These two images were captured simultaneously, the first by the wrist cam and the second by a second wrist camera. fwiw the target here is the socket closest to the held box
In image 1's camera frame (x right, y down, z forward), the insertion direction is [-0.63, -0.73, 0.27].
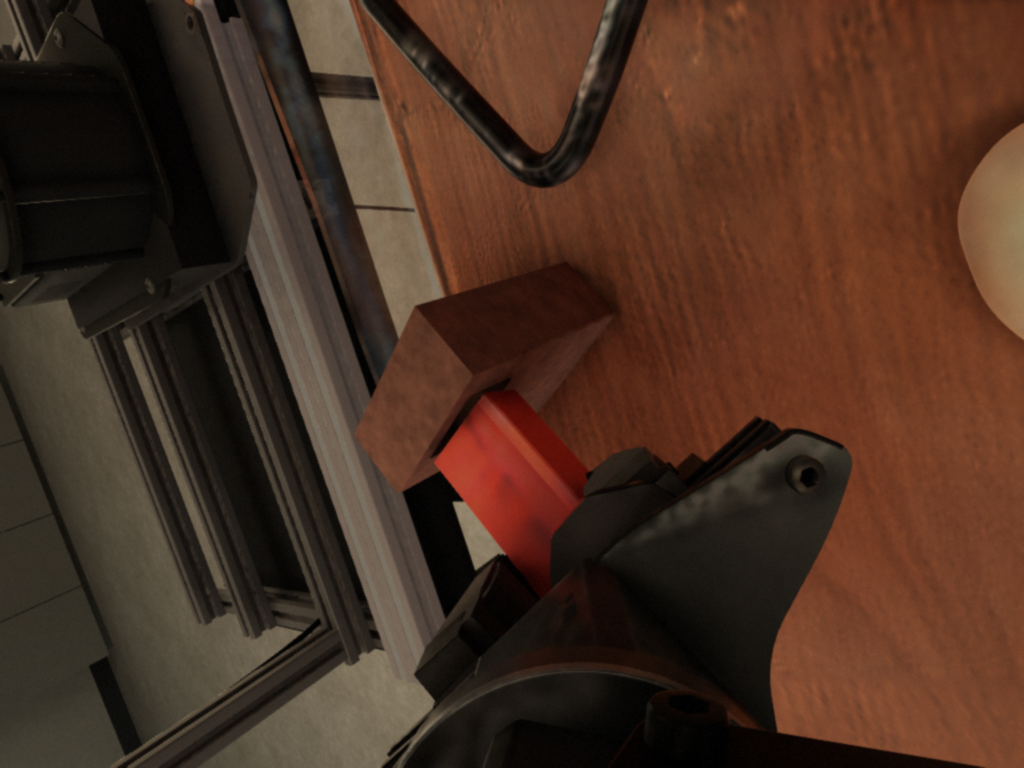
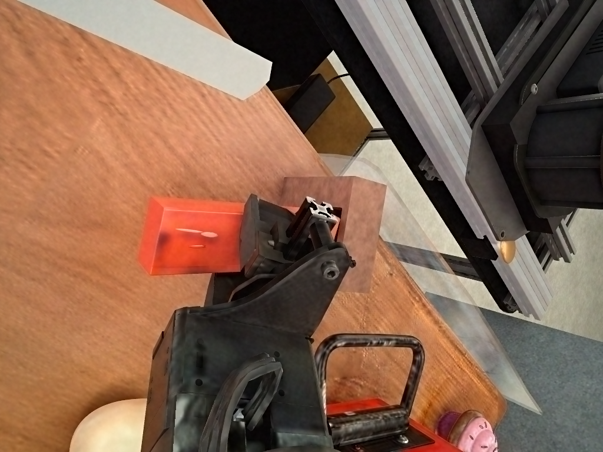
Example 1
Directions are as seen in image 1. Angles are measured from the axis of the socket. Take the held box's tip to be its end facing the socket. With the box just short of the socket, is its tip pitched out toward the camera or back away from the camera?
Back away from the camera
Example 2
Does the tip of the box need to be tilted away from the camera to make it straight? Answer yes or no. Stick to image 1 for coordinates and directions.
no
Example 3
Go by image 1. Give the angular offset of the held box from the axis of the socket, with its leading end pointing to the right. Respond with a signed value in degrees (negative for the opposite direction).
1
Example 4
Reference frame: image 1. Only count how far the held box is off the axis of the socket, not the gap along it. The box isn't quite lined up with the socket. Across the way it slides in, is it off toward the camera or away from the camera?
toward
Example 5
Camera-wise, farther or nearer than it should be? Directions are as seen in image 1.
Nearer
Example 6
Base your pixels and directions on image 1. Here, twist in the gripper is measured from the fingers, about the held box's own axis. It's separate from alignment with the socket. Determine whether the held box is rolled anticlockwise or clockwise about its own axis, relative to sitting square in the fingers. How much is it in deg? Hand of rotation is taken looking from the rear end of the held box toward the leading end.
20 deg anticlockwise
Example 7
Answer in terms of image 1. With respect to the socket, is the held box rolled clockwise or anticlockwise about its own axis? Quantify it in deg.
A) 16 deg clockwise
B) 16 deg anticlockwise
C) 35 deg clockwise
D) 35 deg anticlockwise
A
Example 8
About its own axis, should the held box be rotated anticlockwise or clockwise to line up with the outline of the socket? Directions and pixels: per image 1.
anticlockwise
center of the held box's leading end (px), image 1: (473,424)
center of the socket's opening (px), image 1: (470,418)
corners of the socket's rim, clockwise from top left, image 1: (469,395), (513,375), (470,437), (429,459)
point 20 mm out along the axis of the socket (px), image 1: (514,472)
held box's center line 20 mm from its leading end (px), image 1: (515,478)
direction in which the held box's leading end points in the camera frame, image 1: [-0.60, -0.70, 0.39]
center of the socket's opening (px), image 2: (326,235)
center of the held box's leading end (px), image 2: (324,238)
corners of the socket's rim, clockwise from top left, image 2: (321,206), (342,207), (332,267), (312,262)
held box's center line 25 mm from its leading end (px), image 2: (287,236)
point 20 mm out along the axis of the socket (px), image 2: (296,230)
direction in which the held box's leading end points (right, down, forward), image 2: [0.75, 0.05, 0.66]
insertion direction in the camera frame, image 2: [0.80, 0.15, 0.58]
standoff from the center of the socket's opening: 2.6 mm
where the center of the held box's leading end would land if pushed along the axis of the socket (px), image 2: (328,239)
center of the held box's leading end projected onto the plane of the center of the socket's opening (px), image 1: (467,417)
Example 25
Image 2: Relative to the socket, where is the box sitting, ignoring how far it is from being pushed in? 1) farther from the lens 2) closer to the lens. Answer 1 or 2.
2
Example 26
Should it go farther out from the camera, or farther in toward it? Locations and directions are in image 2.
Farther out from the camera, 2.1 mm.
